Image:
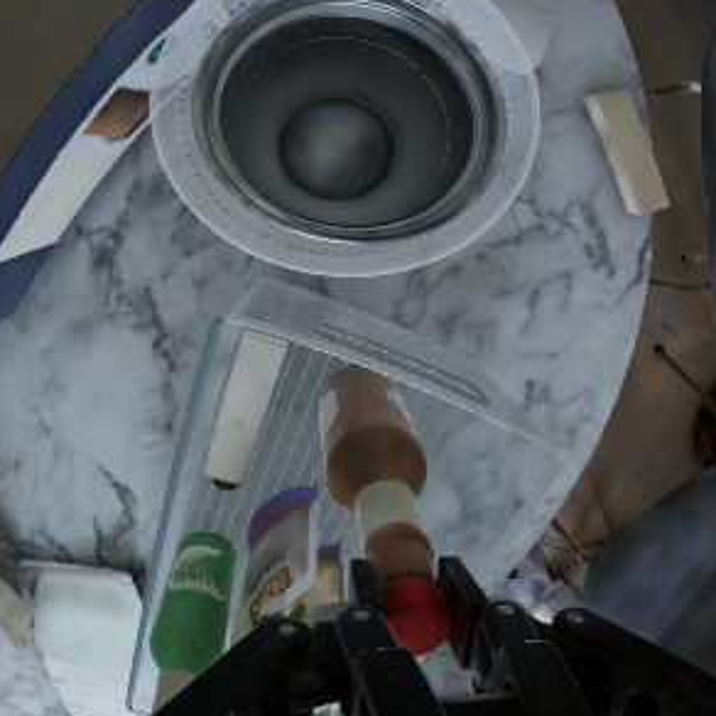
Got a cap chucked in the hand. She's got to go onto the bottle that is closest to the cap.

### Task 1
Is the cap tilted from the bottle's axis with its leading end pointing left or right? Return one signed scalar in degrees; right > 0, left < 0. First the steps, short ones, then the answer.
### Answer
Leading end at [406, 605]
10 mm back along its center line: [411, 628]
If it were straight, that would be at [411, 628]
The difference has a component of 0.1 px right
At about 3.17 px/mm, that's 0.1 / 3.17 = 0.0 mm
Its rear end leans asin(0.0 / 10) = 0° that way
=> 0
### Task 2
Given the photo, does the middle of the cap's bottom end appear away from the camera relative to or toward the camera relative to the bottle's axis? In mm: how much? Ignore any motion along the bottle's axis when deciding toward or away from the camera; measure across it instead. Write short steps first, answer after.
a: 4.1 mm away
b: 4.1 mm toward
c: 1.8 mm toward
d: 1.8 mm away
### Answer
Leading end at [406, 605], bottle at [405, 595]
Gap along the axis ≈ 6.7 mm
Pushed straight on, it lands at [404, 591]
Its miss has a component of 3.9 px toward the camera
Scale that way ≈ 2.12 px/mm
Offset = 3.9 / 2.12 = 1.8 mm
=> c
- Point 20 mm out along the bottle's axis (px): [414, 639]
